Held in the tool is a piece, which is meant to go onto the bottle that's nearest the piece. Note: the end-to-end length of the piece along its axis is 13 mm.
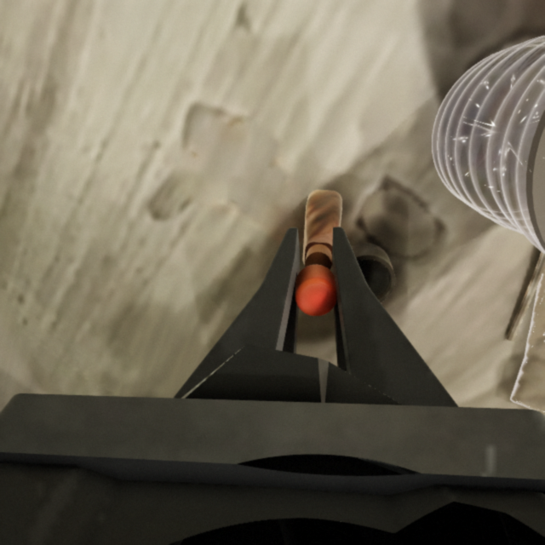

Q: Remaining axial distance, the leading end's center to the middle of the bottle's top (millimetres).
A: 16.8 mm

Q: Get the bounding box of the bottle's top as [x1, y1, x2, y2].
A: [304, 251, 331, 276]

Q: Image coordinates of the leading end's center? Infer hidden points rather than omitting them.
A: [315, 282]

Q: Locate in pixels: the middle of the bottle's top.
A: [318, 264]

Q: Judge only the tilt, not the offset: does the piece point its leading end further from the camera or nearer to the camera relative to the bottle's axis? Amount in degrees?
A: 2 degrees further

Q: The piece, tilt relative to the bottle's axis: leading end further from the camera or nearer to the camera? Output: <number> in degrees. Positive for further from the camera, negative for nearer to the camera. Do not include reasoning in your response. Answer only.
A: +2

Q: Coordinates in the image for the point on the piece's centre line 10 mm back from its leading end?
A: [315, 294]

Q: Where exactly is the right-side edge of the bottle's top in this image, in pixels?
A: [331, 266]

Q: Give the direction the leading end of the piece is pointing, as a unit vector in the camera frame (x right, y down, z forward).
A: [0.09, -0.32, 0.94]

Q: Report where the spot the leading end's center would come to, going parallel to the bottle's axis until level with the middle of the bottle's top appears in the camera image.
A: [317, 264]

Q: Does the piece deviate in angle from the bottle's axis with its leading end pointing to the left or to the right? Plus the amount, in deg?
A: 3 degrees left

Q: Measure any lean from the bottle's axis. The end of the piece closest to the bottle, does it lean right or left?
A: It leans left.

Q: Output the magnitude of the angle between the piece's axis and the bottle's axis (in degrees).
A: 4
